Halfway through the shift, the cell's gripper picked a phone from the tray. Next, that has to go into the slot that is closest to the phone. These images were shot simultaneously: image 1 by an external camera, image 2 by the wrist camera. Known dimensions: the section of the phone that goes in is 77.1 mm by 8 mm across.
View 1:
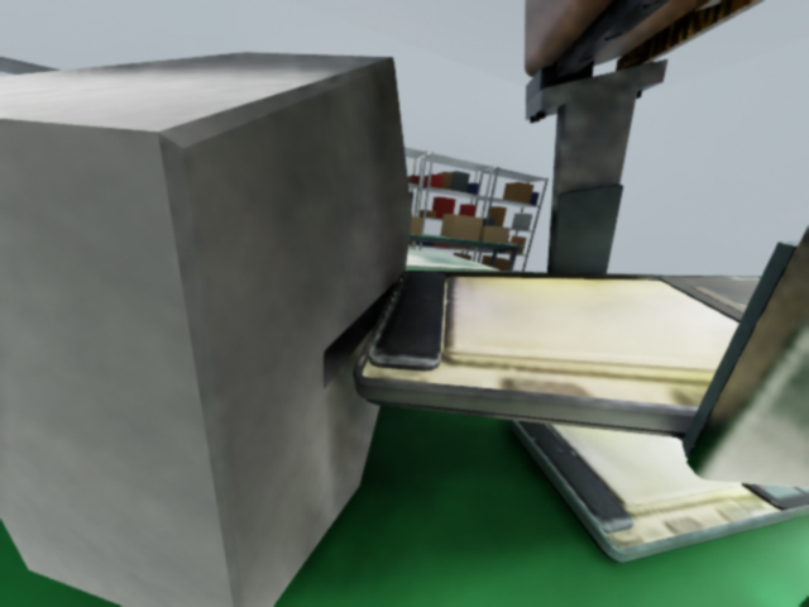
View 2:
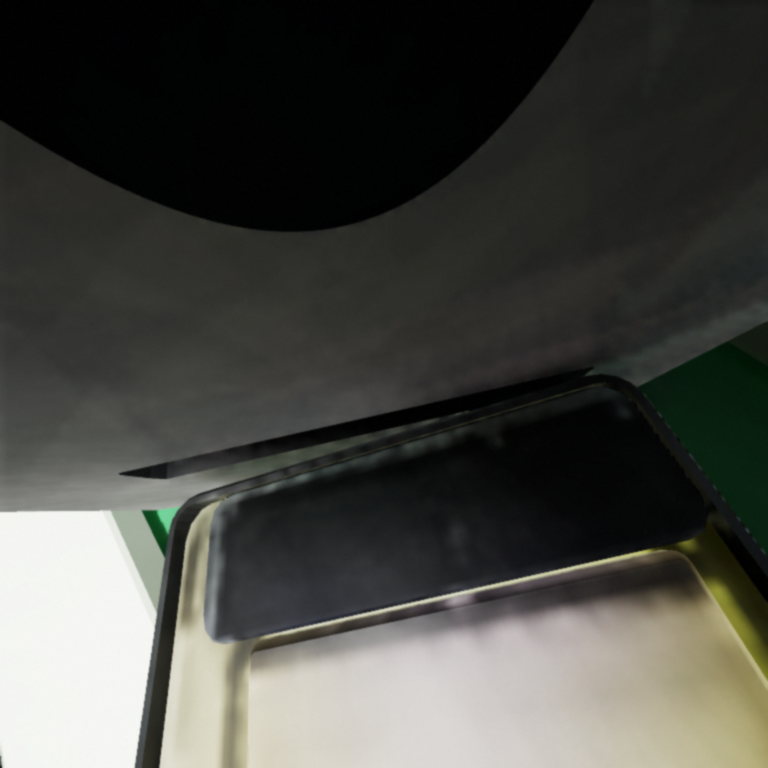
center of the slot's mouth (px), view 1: (373, 314)
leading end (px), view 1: (384, 314)
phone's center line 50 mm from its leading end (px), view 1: (525, 321)
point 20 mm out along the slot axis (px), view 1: (426, 323)
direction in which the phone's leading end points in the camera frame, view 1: [-0.99, -0.04, 0.17]
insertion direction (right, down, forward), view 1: [-0.98, -0.16, 0.13]
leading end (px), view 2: (380, 445)
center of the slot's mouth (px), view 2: (366, 426)
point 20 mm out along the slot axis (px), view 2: (391, 552)
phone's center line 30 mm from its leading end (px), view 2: (430, 678)
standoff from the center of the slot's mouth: 3.8 mm
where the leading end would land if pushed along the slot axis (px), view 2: (376, 424)
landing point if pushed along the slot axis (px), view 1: (375, 313)
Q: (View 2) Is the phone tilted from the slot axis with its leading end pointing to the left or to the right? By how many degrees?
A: 0 degrees
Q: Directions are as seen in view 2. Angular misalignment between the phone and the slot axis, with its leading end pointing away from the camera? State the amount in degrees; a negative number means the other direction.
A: 7
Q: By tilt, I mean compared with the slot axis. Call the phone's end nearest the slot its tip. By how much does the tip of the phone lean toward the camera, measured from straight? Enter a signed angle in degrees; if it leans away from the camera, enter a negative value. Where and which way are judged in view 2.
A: -7°
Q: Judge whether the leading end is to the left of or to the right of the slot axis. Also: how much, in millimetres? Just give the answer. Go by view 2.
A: right, 1.8 mm
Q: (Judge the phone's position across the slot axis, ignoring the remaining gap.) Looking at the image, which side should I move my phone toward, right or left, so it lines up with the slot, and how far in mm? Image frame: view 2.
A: Left, 1.8 mm
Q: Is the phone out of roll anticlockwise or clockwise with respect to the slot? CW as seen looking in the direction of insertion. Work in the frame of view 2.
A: anticlockwise
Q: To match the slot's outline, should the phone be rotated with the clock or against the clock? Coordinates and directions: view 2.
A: with
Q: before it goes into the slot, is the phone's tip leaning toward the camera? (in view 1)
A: no
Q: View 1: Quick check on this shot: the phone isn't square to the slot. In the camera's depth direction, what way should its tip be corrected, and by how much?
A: Toward the camera, 3°
